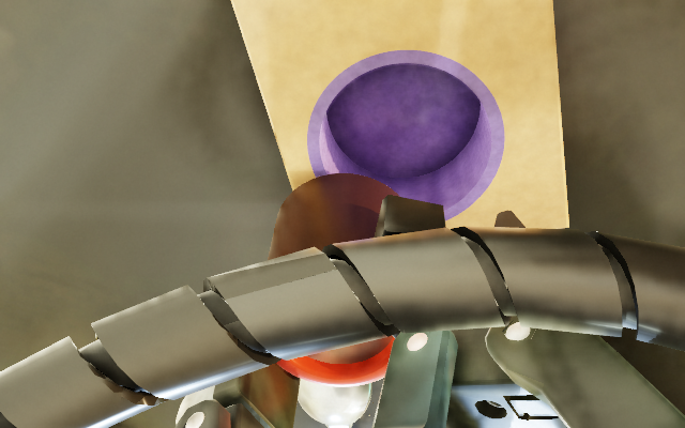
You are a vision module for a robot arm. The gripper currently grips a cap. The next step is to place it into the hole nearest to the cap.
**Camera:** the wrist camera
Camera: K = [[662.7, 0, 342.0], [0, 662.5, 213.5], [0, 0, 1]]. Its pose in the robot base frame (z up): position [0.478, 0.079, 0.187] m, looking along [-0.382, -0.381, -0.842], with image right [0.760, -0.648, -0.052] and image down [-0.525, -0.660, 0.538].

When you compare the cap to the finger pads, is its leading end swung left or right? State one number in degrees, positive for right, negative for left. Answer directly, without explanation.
-1
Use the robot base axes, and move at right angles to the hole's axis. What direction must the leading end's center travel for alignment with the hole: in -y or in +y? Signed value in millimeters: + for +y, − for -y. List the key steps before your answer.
Move right ≈ 14.8 mm, along [0.76, -0.64, 0.00]
Move away from the camera ≈ -26.7 mm, along [-0.64, -0.76, 0.00]
y: 14.8 × -0.64 + -26.7 × -0.76 = 10.8 mm
So: 10.8
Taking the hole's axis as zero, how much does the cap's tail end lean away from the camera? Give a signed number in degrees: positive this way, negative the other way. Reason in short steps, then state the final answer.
If it were straight, the cap would be seen about 34° from end-on
It's seen about 35° from end-on
Its tail end leans 35 - 34 = 1° away from the camera, so its leading end points towards the camera
So: 1
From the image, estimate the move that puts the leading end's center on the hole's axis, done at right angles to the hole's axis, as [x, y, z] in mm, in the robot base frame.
[28.5, 10.8, 0.0]
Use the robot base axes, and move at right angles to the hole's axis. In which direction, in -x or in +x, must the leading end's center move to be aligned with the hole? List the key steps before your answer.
Move right ≈ 14.8 mm, along [0.76, -0.64, 0.00]
Move away from the camera ≈ -26.7 mm, along [-0.64, -0.76, 0.00]
x: 14.8 × 0.76 + -26.7 × -0.64 = 28.3 mm
So: +x
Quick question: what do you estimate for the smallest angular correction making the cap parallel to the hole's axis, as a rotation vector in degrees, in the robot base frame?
[0, 1, 0]
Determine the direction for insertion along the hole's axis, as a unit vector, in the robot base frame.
[0.00, 0.00, -1.00]
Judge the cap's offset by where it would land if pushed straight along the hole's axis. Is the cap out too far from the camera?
Yes
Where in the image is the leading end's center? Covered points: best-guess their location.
(345, 233)
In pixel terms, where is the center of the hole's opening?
(404, 147)
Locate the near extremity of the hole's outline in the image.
(408, 63)
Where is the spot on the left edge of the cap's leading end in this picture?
(275, 231)
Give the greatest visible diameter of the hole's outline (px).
172 px
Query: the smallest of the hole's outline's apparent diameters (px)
155 px
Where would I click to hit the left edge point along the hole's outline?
(317, 145)
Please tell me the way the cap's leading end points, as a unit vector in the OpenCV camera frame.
[0.06, -0.55, 0.84]
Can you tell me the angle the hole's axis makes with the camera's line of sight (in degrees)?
27 deg
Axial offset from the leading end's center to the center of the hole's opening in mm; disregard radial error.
0.4 mm
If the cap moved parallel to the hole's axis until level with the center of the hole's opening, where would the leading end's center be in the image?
(345, 233)
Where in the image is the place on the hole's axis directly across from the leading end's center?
(404, 147)
